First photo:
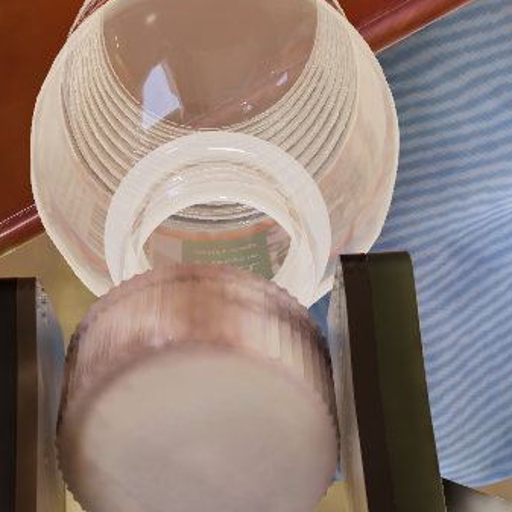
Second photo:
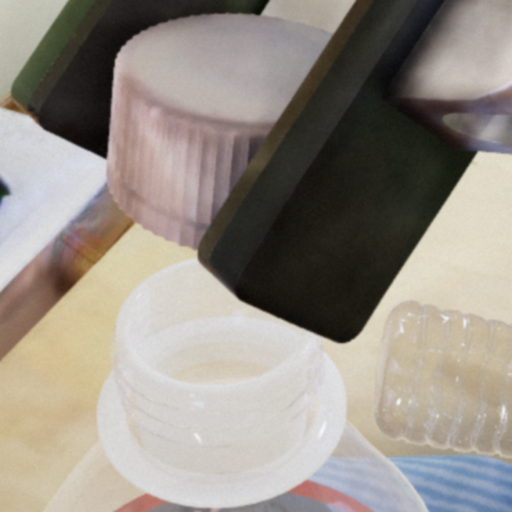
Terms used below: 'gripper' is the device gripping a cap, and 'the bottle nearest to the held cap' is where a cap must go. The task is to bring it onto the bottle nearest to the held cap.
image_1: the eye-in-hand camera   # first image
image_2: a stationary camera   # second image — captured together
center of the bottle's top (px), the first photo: (218, 280)
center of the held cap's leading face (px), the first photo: (197, 374)
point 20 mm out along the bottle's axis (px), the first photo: (221, 347)
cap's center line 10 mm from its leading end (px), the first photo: (196, 428)
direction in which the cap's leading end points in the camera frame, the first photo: [0.06, -0.53, 0.85]
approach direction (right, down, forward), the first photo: [0.06, -0.40, 0.91]
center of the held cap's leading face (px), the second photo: (240, 181)
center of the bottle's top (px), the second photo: (217, 319)
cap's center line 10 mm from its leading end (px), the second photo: (247, 104)
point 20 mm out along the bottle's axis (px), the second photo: (207, 187)
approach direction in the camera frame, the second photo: [0.02, 0.87, 0.50]
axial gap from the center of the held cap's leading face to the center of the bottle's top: 2.13 cm
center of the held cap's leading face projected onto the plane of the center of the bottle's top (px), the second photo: (248, 323)
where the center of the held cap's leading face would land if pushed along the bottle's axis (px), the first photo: (196, 300)
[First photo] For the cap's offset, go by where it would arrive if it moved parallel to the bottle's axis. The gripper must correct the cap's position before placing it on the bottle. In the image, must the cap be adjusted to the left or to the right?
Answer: To the right
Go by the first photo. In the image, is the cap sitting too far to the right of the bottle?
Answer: No
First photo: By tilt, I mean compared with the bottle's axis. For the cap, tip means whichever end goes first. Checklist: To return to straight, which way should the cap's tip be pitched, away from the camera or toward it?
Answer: The tip should be pitched 8° away from the camera.
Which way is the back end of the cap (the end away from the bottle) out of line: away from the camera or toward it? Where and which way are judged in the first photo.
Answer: Away from the camera
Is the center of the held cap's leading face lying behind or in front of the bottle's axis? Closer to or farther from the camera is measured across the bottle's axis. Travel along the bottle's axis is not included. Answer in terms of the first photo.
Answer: behind
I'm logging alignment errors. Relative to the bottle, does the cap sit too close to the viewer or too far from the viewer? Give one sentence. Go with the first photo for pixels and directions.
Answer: It sits too far from the viewer.
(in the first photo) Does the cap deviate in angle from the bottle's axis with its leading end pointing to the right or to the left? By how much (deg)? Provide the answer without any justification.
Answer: 1° right
